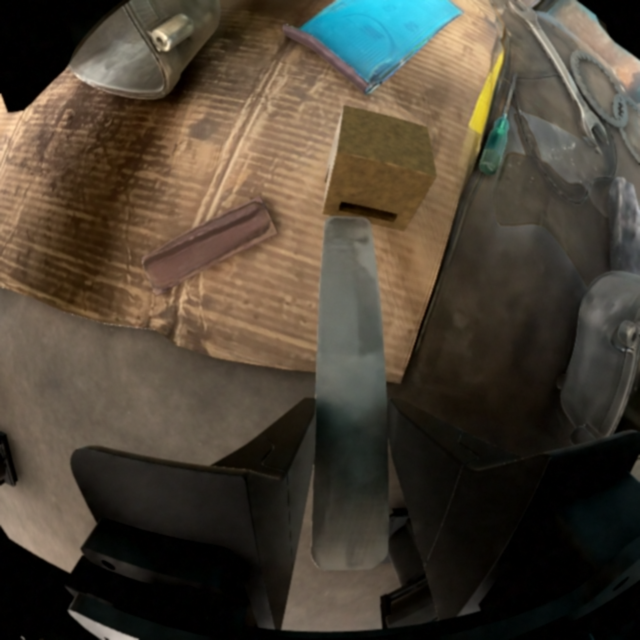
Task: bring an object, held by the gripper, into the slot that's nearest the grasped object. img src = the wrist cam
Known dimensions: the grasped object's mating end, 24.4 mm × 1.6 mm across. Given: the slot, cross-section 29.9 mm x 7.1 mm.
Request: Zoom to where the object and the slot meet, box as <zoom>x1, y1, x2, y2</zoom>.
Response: <zoom>250, 160, 490, 400</zoom>
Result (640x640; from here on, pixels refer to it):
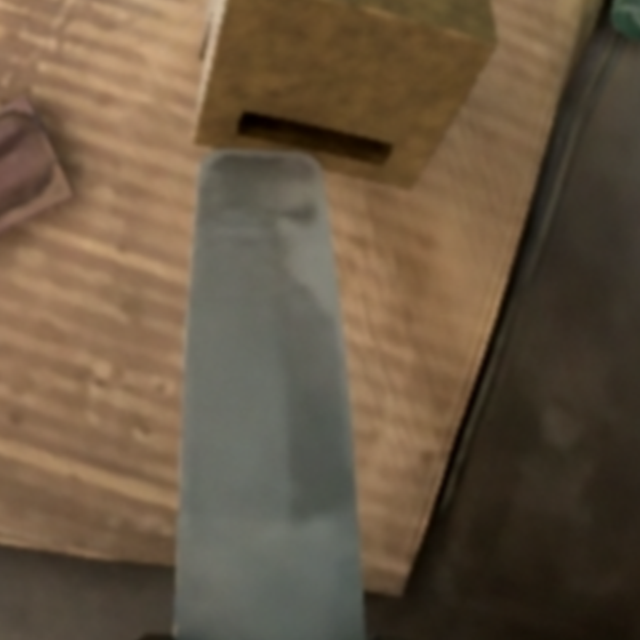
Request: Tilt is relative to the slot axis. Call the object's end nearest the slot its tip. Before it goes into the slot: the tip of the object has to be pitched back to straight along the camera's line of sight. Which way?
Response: Toward the lens
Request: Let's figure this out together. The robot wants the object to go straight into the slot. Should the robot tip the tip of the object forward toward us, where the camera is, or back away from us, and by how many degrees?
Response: Forward toward us, 5.7 degrees.
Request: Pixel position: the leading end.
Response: (261, 152)
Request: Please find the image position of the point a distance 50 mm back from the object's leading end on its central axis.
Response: (269, 380)
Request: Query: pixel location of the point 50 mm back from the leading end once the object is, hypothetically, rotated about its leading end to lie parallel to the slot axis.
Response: (237, 393)
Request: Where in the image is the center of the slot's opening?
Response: (315, 138)
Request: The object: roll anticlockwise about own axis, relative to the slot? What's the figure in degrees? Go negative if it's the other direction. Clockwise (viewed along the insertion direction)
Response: +7.8
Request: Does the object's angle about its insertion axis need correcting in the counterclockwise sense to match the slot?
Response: No.
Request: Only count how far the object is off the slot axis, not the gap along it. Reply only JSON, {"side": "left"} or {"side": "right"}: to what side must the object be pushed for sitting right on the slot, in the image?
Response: {"side": "right"}
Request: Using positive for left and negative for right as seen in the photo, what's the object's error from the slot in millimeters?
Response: +9.8 mm
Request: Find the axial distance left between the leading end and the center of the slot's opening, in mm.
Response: 4.0 mm
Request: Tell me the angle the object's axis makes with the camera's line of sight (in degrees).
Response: 43.2 deg
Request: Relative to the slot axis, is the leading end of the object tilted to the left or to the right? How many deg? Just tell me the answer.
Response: Left, 5.5 deg
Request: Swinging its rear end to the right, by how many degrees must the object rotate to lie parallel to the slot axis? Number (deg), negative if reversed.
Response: -5.5
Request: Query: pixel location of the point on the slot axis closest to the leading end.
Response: (314, 154)
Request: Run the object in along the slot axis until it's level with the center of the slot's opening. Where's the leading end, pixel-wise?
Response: (263, 137)
